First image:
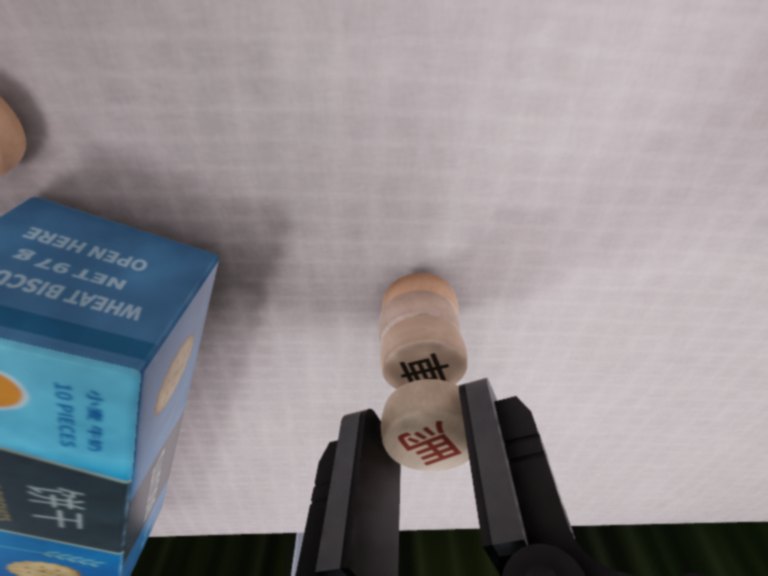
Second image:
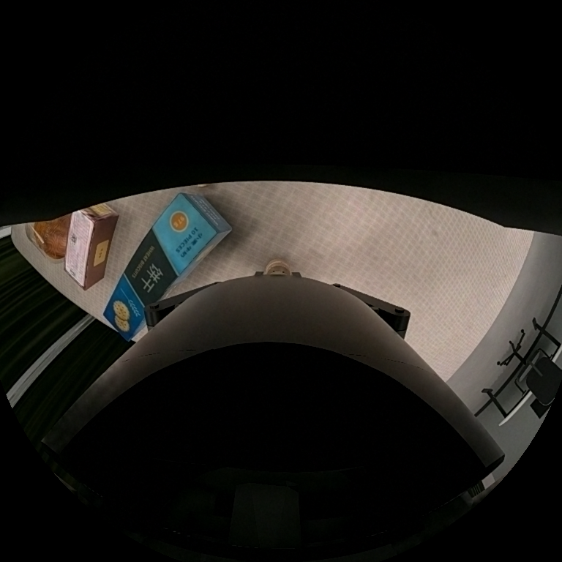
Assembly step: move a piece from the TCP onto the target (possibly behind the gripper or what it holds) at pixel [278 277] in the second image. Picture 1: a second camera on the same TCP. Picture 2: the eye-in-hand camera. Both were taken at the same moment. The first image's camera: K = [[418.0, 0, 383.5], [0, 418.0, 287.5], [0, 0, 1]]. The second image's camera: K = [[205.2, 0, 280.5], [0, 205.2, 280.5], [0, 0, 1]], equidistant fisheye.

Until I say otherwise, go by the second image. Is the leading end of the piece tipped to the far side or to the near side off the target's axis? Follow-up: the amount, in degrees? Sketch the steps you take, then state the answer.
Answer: Leading end at (277, 284)
10 mm back along its center line: (277, 287)
If it were straight, that would be at (277, 289)
The difference has a component of 1.5 px to the near side
At about 1.06 px/mm, that's 1.5 / 1.06 = 1.4 mm
Its rear end leans asin(1.4 / 10) = 8° that way, so its leading end points to the far side
Final answer: 8° to the far side
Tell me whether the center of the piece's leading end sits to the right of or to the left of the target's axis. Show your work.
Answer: Leading end at (277, 284), target at (278, 277)
Gap along the axis ≈ 10.9 mm
Pushed straight on, it lands at (277, 279)
Its miss has a component of 0.8 px left
Scale that way ≈ 1.06 px/mm
Offset = 0.8 / 1.06 = 0.8 mm
Final answer: left
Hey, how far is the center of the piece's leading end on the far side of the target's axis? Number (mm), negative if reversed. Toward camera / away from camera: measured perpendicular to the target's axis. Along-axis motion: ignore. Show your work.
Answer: The second image: leading end at (277, 284), target at (278, 277)
The first image: leading end at (429, 409), target at (424, 370)
Let g be the gap along the axis, d the offset away from the second image's camera, and s the offset to the right in the second image
s ≈ -0.8 mm
In the second image it looks 6.4 mm out along the axis: 0.37 g + 0.93 d = 6.4
In the first image it looks 10.3 mm out along the axis: 0.79 g + 0.58 d - 0.18 s = 10.3
Solving: g = 11.0 mm, d = 2.5 mm
Final answer: 2.5
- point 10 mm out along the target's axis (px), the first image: (428, 401)
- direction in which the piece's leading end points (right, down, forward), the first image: [0.05, -0.55, 0.83]
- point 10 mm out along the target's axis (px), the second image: (278, 281)
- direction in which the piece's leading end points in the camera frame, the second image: [0.00, -0.25, 0.97]
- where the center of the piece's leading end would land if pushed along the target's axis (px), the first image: (425, 376)
